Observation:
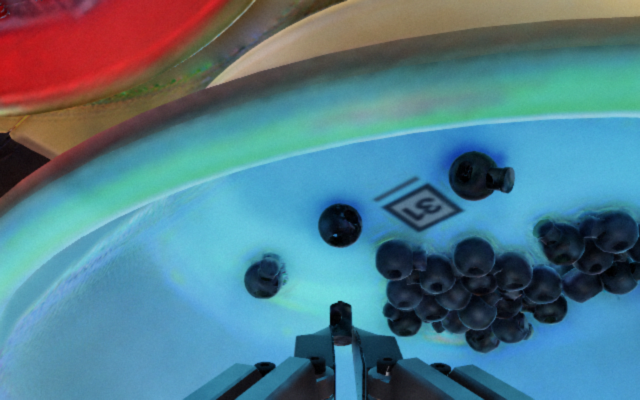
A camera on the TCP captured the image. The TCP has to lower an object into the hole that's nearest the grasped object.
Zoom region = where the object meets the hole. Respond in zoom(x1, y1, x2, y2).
zoom(270, 190, 440, 360)
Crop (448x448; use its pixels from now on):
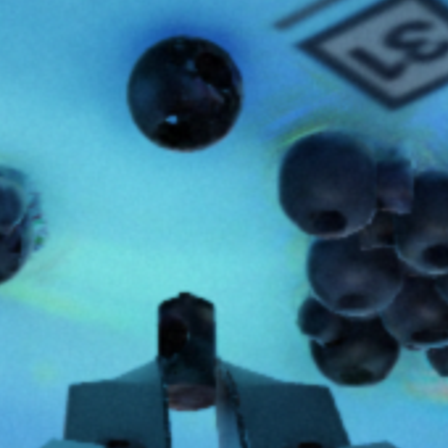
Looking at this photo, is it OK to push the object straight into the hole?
Yes. It's lined up and straight, so guide it straight in.
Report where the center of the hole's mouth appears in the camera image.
(185, 131)
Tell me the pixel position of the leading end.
(185, 295)
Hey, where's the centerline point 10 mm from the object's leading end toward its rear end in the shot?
(187, 361)
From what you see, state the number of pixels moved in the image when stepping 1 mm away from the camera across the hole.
3.6
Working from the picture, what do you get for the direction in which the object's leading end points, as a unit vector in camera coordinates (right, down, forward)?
[0.00, -0.80, 0.59]
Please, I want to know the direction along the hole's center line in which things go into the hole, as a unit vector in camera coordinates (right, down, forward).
[0.01, -0.80, 0.60]
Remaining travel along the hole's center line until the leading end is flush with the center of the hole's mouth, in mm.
28 mm
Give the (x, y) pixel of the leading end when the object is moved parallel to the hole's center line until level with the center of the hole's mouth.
(183, 132)
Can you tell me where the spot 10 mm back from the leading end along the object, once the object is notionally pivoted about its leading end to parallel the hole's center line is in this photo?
(186, 360)
